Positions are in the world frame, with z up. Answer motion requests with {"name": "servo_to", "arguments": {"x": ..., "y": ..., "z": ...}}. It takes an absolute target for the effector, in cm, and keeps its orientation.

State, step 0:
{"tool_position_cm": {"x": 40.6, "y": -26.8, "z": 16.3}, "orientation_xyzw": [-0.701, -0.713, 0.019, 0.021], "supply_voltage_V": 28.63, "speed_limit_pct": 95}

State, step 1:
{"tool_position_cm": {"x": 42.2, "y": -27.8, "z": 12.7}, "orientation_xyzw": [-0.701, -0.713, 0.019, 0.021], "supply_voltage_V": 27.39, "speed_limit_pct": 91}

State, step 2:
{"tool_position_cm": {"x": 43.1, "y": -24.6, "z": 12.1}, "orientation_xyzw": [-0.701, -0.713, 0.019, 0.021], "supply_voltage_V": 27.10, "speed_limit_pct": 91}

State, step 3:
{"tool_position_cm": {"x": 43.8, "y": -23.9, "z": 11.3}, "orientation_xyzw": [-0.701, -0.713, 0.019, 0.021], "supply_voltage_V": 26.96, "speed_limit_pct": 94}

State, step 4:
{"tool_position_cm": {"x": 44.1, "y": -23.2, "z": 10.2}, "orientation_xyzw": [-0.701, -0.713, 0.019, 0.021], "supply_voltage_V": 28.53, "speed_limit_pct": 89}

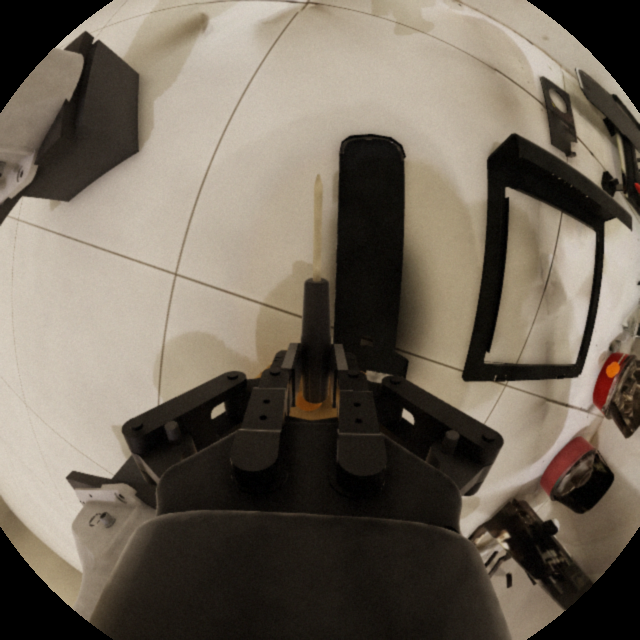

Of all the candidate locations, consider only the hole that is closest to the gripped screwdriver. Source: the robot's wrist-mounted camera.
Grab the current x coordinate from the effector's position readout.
44.1 cm
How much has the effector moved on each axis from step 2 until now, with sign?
{"x": 1.0, "y": 1.4, "z": -1.9}
